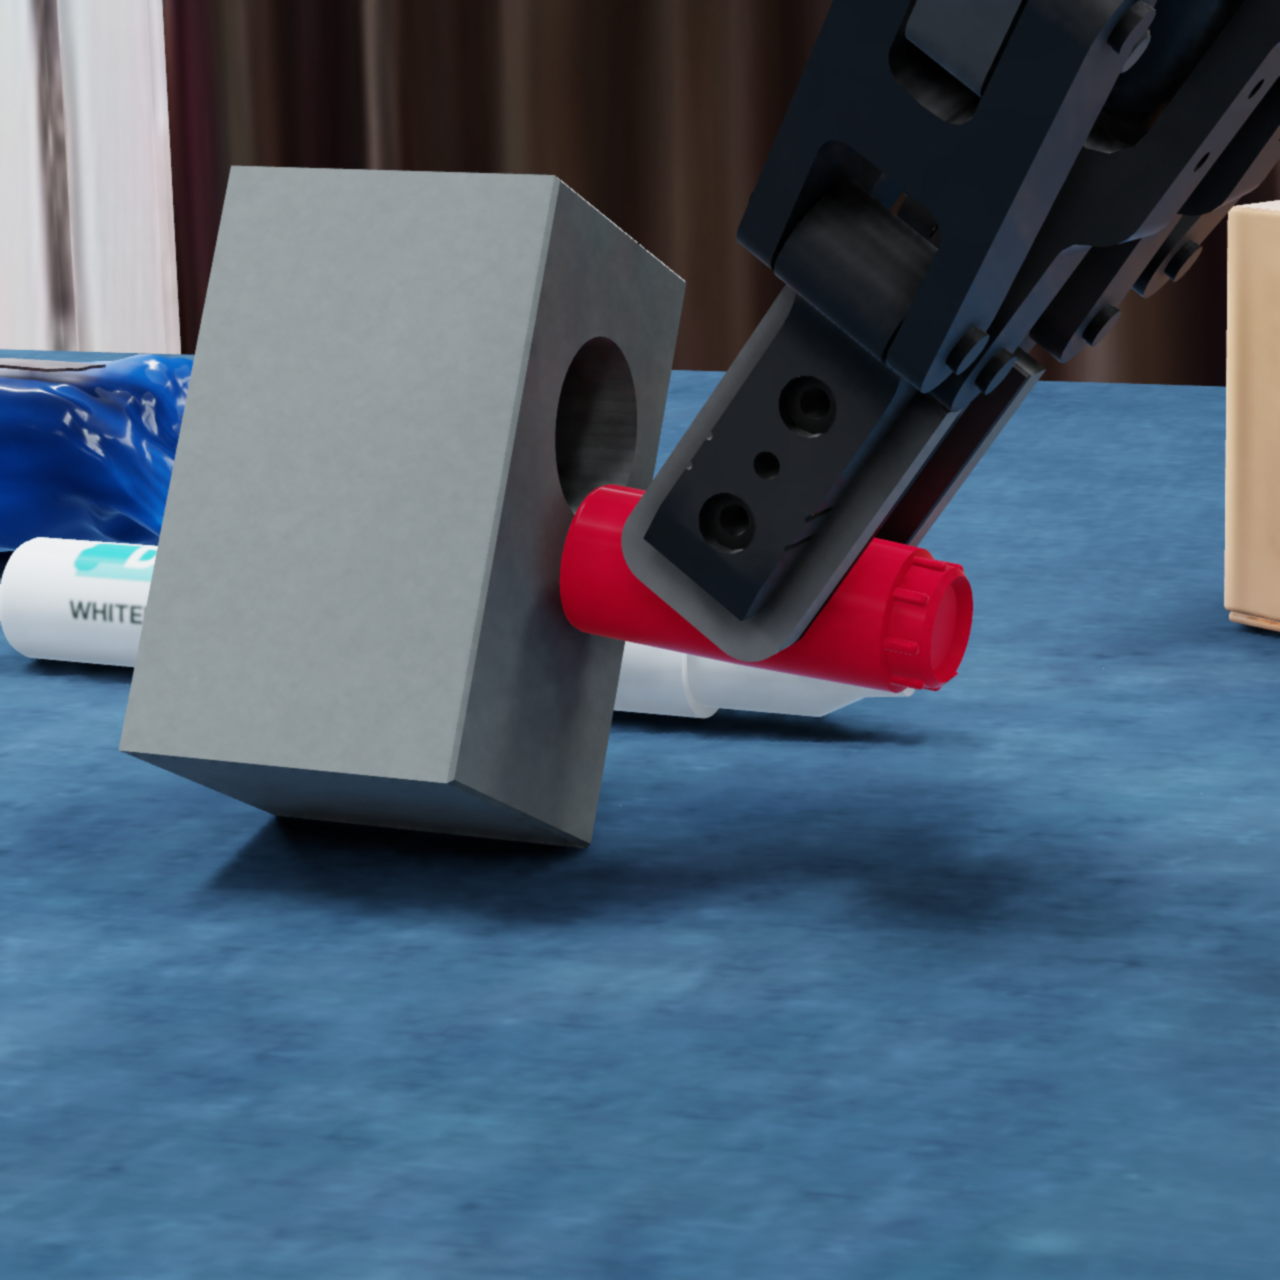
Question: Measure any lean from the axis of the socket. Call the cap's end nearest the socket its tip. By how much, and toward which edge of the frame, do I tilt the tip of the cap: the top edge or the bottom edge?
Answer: 6° toward the bottom edge

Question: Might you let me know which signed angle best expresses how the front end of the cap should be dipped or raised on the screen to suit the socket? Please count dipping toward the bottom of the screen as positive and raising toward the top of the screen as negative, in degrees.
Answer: +6°

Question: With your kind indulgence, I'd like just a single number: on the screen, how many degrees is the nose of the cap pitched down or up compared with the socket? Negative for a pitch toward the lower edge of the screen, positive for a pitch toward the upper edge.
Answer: +6°

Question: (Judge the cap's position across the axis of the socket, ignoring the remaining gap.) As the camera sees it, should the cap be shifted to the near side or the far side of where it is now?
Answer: the far side

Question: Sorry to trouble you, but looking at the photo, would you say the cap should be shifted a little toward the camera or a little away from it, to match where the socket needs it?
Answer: away

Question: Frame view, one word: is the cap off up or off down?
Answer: down

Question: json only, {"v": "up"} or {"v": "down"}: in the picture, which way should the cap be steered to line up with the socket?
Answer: {"v": "up"}

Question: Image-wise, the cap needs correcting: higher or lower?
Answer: Higher
